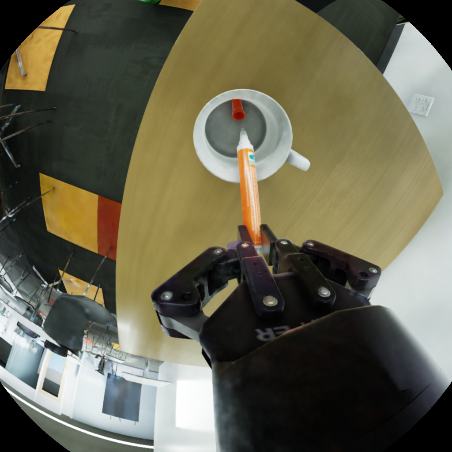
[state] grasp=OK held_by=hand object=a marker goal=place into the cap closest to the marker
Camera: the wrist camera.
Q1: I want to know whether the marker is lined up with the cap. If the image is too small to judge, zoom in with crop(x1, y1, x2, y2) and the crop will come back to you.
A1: crop(190, 70, 290, 170)
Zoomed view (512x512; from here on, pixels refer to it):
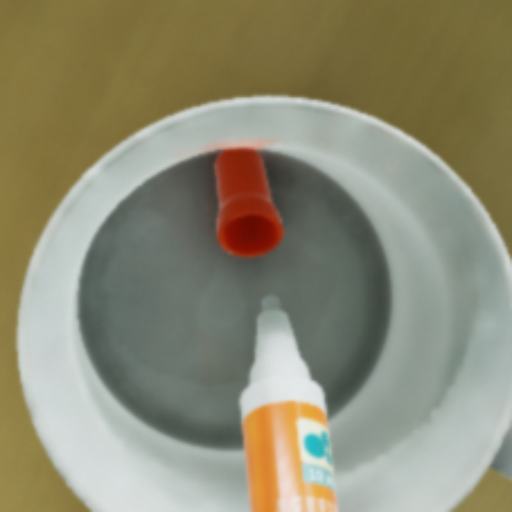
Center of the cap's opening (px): [250, 234]
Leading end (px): [270, 298]
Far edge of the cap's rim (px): [253, 252]
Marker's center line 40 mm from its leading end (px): [289, 465]
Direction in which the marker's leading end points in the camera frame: [-0.06, -0.99, 0.12]
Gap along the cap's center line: 29.6 mm
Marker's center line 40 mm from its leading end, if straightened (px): [293, 453]
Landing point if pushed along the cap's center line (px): [255, 206]

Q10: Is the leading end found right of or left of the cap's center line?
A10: Right

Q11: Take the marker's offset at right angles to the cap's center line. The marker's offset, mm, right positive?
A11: 2.1 mm

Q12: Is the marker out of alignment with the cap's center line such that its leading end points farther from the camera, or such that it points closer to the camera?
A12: Closer

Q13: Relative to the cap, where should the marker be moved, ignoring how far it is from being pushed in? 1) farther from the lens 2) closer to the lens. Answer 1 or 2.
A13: 1

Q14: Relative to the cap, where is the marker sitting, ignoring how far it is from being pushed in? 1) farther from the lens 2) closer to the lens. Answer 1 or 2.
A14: 2
